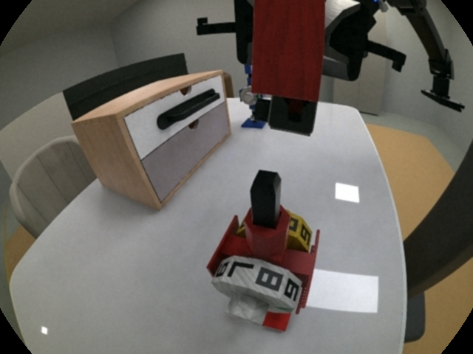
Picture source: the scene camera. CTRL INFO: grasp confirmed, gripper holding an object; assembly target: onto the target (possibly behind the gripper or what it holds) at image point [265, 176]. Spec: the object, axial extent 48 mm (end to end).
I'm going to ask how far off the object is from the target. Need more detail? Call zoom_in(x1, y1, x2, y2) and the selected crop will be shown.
zoom_in(200, 20, 450, 270)
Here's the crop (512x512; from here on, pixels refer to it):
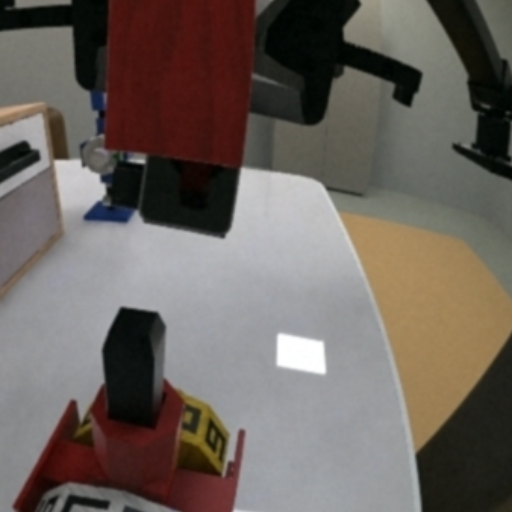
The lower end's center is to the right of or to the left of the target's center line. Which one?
right
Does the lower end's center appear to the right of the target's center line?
yes
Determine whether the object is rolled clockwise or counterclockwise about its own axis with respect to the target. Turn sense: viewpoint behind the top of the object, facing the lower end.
counterclockwise
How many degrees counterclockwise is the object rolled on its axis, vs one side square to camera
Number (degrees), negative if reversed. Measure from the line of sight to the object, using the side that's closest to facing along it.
-4
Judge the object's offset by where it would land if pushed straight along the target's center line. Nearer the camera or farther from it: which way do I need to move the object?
Nearer the camera.
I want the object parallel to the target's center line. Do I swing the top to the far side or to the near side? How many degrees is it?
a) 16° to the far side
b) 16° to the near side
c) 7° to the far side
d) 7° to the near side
d
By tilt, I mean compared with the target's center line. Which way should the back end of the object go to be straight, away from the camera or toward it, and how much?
Toward the camera, 7 degrees.
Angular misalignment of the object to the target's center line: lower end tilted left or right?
left
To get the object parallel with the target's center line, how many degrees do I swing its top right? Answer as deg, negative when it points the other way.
-7
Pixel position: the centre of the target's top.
[133, 320]
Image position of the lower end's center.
[182, 146]
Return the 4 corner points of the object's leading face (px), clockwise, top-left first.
[103, 150], [148, 135], [229, 146], [241, 169]
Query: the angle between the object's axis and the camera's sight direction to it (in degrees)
85°
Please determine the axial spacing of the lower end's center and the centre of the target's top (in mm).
35.8 mm
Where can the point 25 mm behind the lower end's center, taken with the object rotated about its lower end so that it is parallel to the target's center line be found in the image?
[174, 12]
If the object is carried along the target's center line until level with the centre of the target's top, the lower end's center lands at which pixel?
[179, 304]
